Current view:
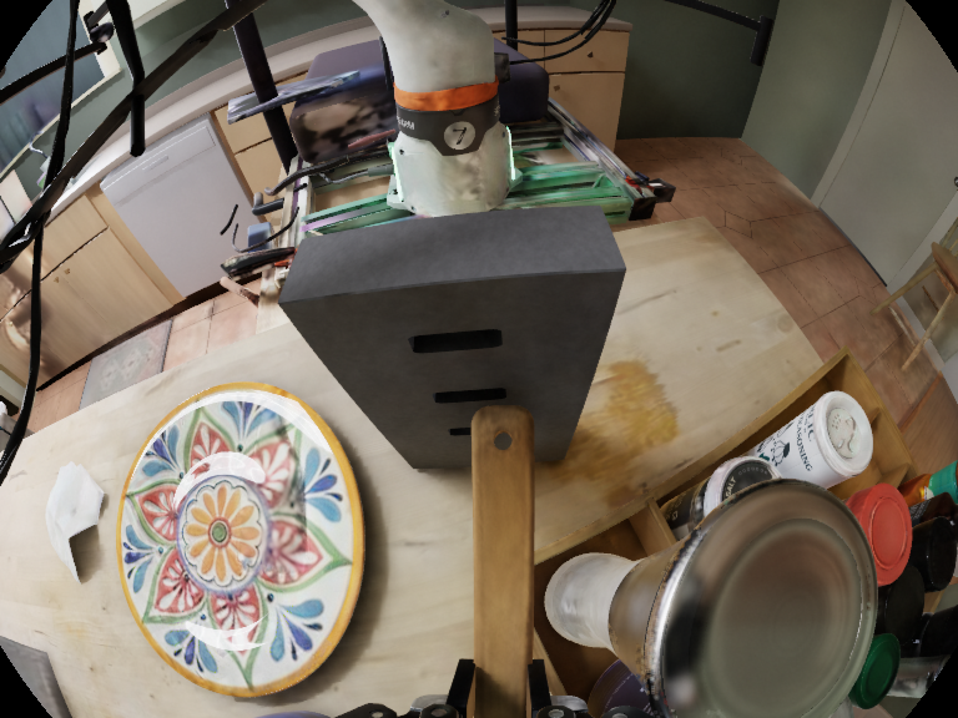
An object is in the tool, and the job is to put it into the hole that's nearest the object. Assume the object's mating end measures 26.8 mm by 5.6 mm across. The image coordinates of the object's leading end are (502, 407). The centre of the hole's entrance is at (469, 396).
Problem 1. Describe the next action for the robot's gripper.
Swing the object's tail end 3° to the right and 8° nearer to the camera, pivoting on its leading end. Move the object 14.2 mm to the left. Then push it straight in.
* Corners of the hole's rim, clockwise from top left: (431, 392), (505, 387), (506, 398), (436, 403)
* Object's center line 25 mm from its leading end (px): (502, 464)
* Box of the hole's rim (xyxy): [431, 387, 506, 403]
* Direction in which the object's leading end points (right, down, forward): [0.01, -0.91, 0.41]
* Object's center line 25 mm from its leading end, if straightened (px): (506, 462)
